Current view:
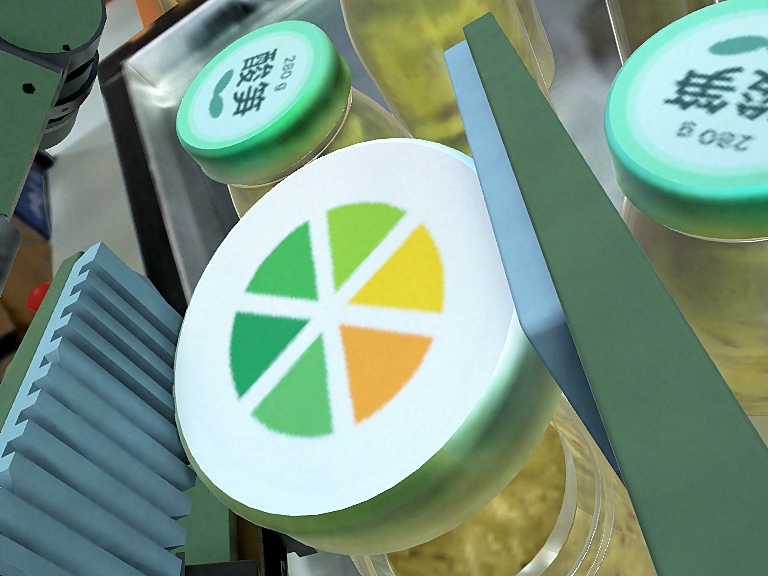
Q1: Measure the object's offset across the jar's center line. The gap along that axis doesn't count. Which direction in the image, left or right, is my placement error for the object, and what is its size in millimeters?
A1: Right, 4.3 mm
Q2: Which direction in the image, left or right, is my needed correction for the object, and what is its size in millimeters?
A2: Left, 4.3 mm
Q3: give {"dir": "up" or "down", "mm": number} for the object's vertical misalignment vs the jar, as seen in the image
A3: {"dir": "up", "mm": 4.3}
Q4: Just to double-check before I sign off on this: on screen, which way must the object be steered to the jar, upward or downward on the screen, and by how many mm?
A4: Downward, 4.3 mm
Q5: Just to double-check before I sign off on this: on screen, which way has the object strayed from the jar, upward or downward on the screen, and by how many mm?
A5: Upward, 4.3 mm
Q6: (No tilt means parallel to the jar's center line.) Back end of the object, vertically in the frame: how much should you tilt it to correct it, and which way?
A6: 5°, up
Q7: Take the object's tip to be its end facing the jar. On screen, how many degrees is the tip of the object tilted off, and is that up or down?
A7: 5°, up
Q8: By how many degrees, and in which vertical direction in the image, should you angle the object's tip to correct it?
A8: 5° down
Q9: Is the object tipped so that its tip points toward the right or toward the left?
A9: Its tip points toward the right.
